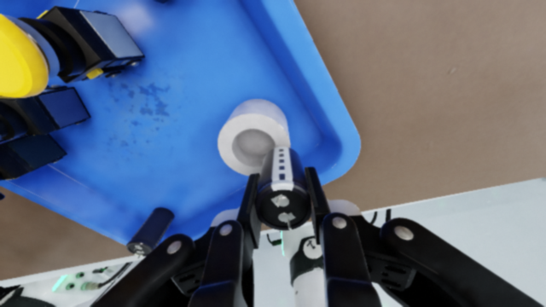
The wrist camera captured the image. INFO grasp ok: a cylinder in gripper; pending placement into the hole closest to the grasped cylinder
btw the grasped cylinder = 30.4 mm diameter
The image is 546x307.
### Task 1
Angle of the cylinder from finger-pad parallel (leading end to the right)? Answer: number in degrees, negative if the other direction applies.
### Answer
-1.1
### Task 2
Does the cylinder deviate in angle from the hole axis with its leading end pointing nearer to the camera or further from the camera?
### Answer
further
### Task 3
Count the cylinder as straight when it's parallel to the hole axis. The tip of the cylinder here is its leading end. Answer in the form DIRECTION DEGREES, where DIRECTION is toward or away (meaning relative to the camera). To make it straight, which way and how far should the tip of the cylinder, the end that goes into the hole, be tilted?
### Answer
toward 9.4
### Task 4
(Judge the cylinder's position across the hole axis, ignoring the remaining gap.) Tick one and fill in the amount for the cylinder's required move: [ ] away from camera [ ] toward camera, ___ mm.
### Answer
Toward camera, 6.8 mm
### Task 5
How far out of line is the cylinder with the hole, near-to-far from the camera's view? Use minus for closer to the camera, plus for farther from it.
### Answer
+6.8 mm
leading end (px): (282, 164)
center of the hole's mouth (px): (254, 149)
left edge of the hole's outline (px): (231, 147)
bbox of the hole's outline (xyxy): [231, 128, 276, 166]
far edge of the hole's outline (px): (253, 166)
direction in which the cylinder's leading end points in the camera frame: [0.04, -0.39, 0.92]
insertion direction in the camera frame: [0.02, -0.53, 0.84]
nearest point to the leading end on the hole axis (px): (252, 154)
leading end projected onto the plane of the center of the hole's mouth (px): (281, 158)
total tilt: 9.5°
